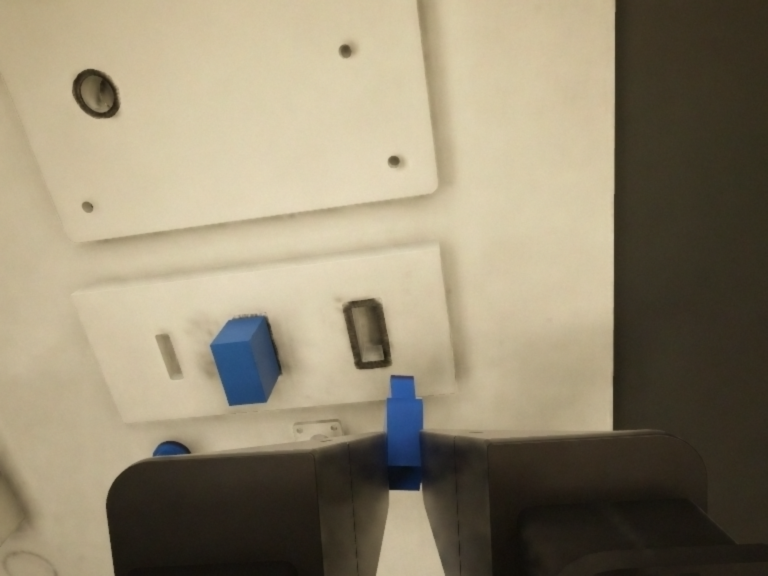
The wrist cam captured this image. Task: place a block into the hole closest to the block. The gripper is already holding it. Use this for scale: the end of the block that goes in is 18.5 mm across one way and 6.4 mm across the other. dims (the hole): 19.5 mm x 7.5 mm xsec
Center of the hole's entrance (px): (368, 335)
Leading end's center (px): (399, 398)
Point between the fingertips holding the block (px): (406, 444)
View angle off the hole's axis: 29°
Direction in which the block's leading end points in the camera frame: [-0.02, -0.57, 0.82]
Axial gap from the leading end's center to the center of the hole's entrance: 17 mm
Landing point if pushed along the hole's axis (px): (401, 367)

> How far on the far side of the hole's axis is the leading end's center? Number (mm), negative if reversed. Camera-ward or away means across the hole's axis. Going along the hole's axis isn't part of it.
+10

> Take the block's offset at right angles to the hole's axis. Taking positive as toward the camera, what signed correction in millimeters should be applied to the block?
+10 mm

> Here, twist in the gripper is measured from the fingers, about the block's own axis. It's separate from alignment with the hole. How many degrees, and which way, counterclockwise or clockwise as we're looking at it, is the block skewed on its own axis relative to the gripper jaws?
8 degrees clockwise

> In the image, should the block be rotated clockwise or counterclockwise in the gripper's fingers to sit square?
counterclockwise

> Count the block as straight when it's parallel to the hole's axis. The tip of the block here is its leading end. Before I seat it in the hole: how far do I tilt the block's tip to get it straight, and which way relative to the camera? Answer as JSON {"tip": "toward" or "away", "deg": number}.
{"tip": "away", "deg": 11}

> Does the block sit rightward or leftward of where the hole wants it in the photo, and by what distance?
Rightward, 12 mm

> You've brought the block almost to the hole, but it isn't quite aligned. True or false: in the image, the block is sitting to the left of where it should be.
False

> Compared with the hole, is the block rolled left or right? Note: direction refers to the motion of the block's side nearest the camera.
Right

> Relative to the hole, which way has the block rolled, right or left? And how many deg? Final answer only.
14° right

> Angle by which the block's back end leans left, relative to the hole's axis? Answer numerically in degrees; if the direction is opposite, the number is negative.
-7

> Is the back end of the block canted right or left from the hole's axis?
Right
